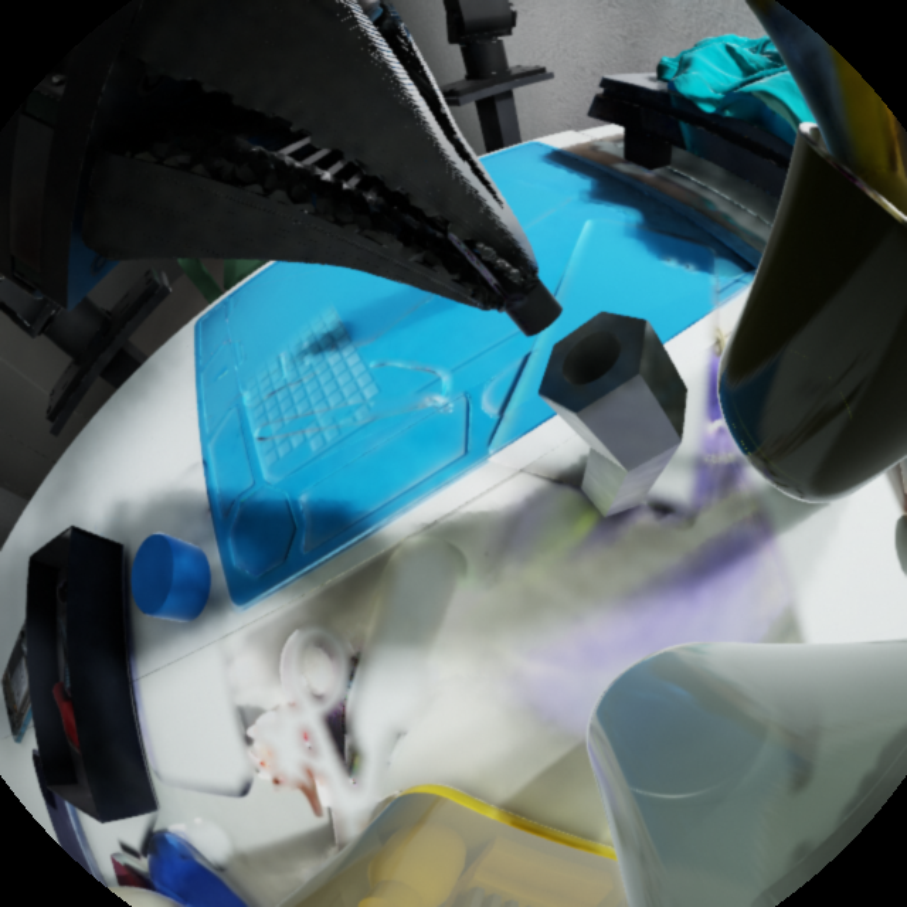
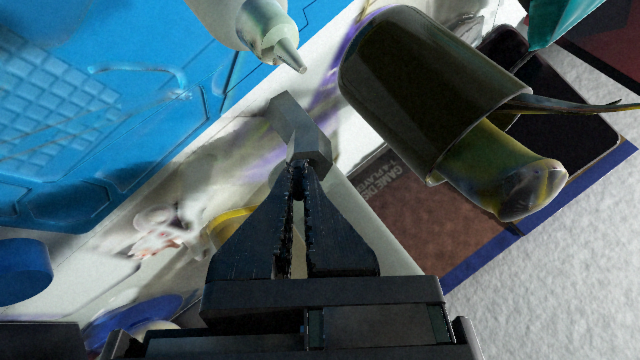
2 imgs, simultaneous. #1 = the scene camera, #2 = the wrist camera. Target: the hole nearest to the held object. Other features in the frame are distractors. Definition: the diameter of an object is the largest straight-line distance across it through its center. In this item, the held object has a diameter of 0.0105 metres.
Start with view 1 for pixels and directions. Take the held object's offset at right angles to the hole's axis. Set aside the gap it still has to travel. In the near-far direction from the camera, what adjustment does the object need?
Move it nearer the camera.
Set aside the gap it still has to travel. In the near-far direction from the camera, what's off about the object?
It's too far from the camera.
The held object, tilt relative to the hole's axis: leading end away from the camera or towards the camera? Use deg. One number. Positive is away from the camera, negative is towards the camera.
-10
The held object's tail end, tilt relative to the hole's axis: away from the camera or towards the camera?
away
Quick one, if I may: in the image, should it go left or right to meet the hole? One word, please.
right
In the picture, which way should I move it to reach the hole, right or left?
right
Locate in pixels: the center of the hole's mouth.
x=590, y=357
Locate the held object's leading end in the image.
x=543, y=321
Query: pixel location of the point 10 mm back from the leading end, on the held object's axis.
x=514, y=286
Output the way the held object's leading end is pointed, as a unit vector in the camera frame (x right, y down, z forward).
[0.68, 0.62, 0.39]
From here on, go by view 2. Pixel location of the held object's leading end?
x=299, y=166
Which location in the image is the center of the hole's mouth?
x=308, y=167
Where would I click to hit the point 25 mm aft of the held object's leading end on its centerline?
x=298, y=192
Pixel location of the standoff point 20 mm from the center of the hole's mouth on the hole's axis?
x=308, y=191
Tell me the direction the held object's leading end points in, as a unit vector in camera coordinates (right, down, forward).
[-0.03, -0.55, 0.84]
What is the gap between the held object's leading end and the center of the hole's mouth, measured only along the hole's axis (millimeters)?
8.8 mm
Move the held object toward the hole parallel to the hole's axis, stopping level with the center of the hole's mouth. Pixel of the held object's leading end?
x=299, y=157
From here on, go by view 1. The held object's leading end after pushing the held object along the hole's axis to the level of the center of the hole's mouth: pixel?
x=566, y=346
